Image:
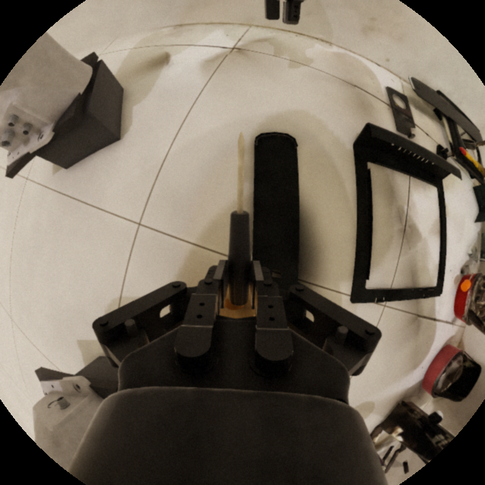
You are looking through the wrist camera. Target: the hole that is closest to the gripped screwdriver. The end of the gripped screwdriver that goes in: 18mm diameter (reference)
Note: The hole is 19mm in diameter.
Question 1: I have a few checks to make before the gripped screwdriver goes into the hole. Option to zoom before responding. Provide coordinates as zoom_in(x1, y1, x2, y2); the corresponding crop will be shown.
zoom_in(180, 240, 280, 340)
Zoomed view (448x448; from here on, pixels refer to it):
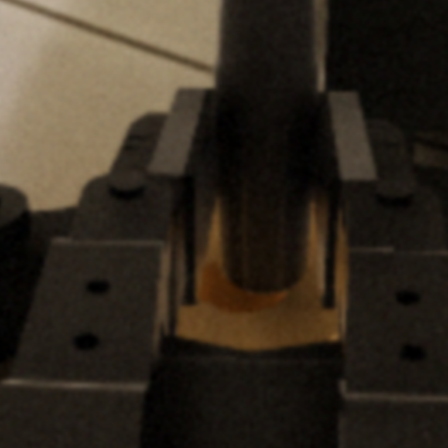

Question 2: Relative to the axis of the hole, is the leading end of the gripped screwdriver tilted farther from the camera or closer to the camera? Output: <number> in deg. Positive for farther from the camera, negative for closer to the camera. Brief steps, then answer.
Leading end at (264, 271)
50 mm back along its center line: (267, 56)
If it were straight, that would be at (273, 40)
The difference has a component of 14.3 px closer to the camera
At about 2.22 px/mm, that's 14.3 / 2.22 = 6.4 mm
Its back end leans asin(6.4 / 50) = 7° that way, so its leading end points farther from the camera
So: 7

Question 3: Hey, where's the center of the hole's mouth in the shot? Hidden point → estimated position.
(240, 283)

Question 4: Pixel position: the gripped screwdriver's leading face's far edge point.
(264, 244)

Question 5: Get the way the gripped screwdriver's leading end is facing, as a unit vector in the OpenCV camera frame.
[-0.02, 0.89, 0.46]

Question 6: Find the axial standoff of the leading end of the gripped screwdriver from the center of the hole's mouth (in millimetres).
2.8 mm

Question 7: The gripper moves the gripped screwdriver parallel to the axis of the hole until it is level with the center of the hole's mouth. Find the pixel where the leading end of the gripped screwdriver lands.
(264, 282)

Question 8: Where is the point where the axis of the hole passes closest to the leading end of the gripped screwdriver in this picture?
(241, 272)
